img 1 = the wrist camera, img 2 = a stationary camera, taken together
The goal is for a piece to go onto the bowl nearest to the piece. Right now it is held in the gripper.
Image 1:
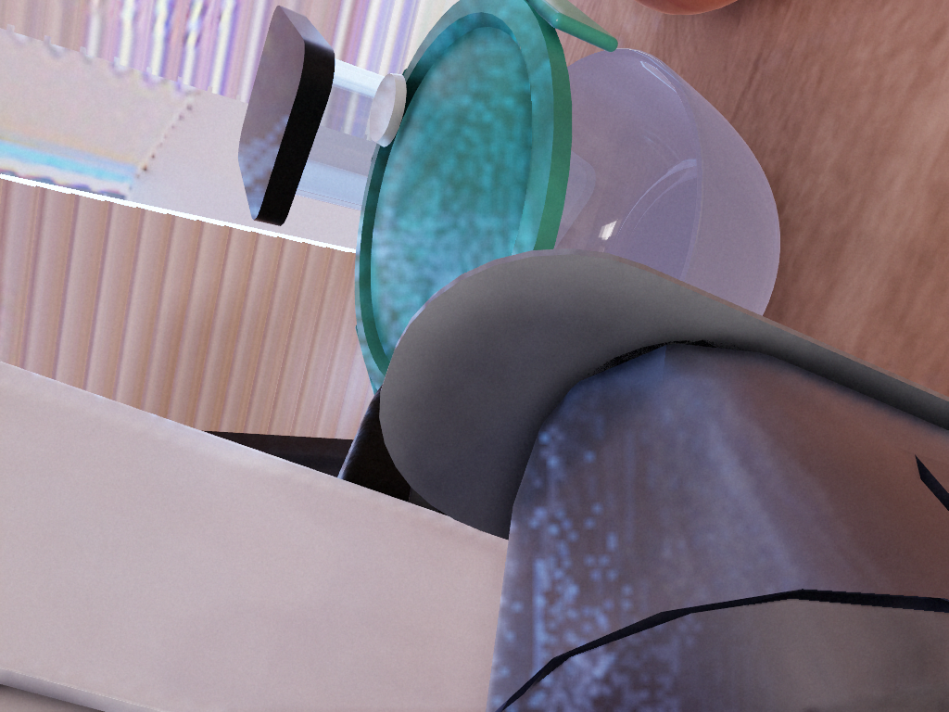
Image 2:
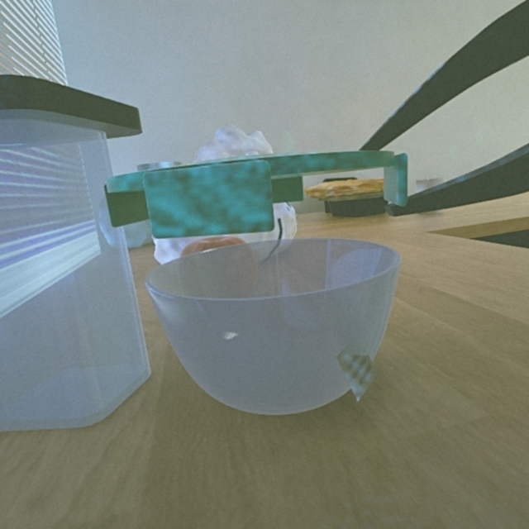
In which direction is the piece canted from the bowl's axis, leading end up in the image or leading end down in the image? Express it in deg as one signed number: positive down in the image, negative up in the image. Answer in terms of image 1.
-1
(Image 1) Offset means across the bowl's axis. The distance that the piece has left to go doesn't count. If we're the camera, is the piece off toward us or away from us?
away from us
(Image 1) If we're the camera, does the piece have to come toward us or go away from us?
toward us
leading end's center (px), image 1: [487, 221]
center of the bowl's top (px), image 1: [555, 239]
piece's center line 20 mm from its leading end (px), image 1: [438, 209]
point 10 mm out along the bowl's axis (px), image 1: [534, 233]
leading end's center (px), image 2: [255, 213]
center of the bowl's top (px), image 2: [271, 259]
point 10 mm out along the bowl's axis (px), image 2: [269, 241]
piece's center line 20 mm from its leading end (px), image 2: [251, 176]
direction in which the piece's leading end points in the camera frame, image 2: [0.09, 0.97, 0.24]
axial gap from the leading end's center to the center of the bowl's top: 26.7 mm
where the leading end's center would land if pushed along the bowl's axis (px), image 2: [260, 260]
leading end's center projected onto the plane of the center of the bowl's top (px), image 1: [545, 237]
